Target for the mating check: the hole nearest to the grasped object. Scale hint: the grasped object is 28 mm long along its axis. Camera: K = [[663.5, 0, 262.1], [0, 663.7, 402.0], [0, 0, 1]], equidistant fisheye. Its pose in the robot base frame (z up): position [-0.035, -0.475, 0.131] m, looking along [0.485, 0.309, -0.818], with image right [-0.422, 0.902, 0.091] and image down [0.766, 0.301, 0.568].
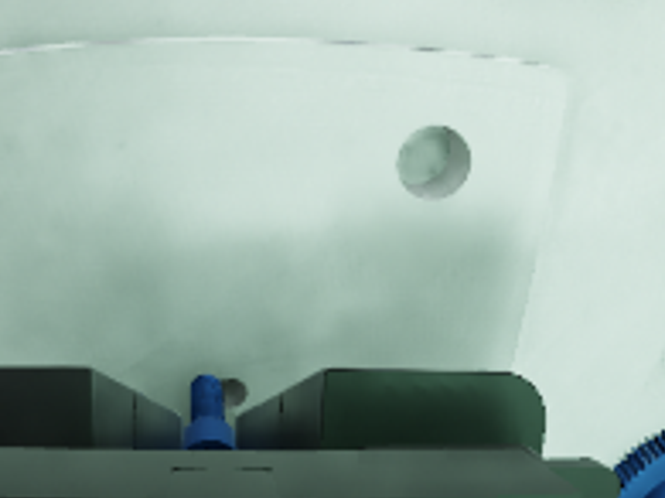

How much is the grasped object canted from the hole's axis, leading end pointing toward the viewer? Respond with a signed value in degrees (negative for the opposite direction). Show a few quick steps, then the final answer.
If it were straight, the grasped object would be seen about 33° from end-on
It's seen about 34° from end-on
Its rear end leans 34 - 33 = 1° away from the viewer, so its leading end points toward the viewer
=> +1
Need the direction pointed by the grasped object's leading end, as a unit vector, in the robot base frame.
[-0.01, -0.01, -1.00]
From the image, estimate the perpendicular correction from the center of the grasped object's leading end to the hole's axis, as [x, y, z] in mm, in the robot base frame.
[0.5, 6.5, 0.0]
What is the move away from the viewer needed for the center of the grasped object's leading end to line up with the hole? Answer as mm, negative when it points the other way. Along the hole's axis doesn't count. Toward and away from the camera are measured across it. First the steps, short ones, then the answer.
Leading end at [206, 387], hole at [229, 393]
Gap along the axis ≈ 1.5 mm
Pushed straight in, it lands at [205, 384]
Its miss has a component of 11.0 px toward the viewer
Scale that way ≈ 3.38 px/mm
Offset = 11.0 / 3.38 = 3.3 mm
=> +3.3
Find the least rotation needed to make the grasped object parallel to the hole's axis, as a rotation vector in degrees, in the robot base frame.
[0, -1, 0]
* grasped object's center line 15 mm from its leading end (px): [207, 425]
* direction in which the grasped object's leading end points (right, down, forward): [-0.09, -0.58, 0.81]
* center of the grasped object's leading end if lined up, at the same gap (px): [229, 397]
